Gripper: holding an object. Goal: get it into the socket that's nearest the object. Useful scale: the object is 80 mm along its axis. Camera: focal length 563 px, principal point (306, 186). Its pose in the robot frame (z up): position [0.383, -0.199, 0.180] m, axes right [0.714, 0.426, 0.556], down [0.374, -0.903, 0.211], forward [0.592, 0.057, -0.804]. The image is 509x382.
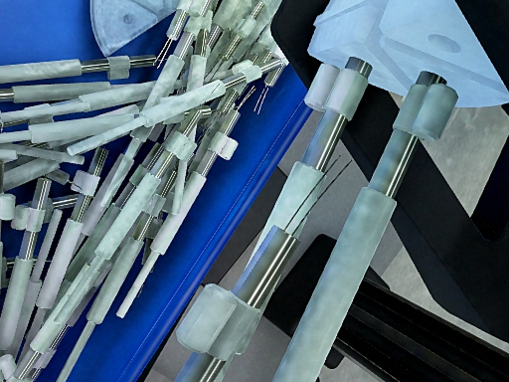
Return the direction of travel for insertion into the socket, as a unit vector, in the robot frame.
[0.00, 1.00, 0.00]
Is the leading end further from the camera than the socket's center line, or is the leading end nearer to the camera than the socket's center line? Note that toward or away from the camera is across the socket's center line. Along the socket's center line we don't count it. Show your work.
Leading end at (345, 157), socket at (445, 41)
Gap along the axis ≈ 15.1 mm
Pushed straight in, it lands at (404, 30)
Its miss has a component of 6.5 px further from the camera
Scale that way ≈ 3.68 px/mm
Offset = 6.5 / 3.68 = 1.8 mm
Final answer: further
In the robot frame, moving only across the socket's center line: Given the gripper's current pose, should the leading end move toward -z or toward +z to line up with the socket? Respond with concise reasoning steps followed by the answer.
Move to the right ≈ 4.4 mm, along [0.76, 0.00, 0.65]
Move further from the camera ≈ -1.8 mm, along [0.65, 0.00, -0.76]
z: 4.4 × 0.65 + -1.8 × -0.76 = 4.2 mm
Final answer: +z
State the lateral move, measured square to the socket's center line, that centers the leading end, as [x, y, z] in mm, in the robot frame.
[2.1, 0.0, 4.2]
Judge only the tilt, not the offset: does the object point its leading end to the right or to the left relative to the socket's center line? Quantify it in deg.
right, 7 deg
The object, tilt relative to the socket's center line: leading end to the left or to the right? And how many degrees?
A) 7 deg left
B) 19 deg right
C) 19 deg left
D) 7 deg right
D
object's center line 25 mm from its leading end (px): (216, 361)
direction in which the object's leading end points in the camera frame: [0.54, -0.84, 0.07]
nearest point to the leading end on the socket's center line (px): (384, 172)
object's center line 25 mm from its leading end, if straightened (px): (243, 375)
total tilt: 7 deg
